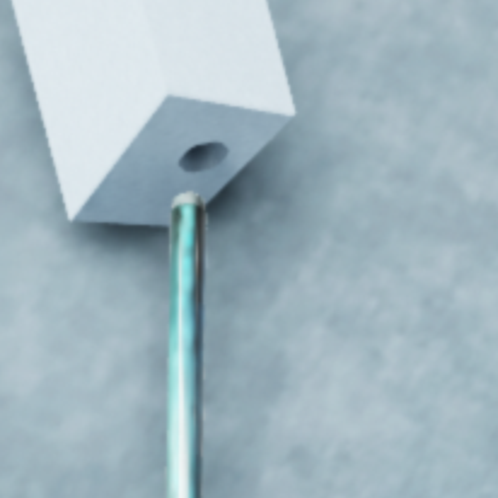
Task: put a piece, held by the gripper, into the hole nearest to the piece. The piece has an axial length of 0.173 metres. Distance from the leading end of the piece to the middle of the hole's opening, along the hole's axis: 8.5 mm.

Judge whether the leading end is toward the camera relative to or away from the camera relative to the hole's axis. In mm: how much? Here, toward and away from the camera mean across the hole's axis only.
2.8 mm toward
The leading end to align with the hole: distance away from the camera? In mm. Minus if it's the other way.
2.8
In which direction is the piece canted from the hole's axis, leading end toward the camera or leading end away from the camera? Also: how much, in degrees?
3° away
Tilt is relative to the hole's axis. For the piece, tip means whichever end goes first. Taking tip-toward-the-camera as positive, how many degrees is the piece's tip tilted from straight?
-3 degrees
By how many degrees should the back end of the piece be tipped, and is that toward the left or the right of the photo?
15°, toward the right.
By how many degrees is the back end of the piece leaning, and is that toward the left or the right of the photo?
15°, toward the left.
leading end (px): (188, 198)
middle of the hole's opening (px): (203, 157)
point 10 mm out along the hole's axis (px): (215, 204)
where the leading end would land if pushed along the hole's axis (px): (178, 158)
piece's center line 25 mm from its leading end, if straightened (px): (219, 316)
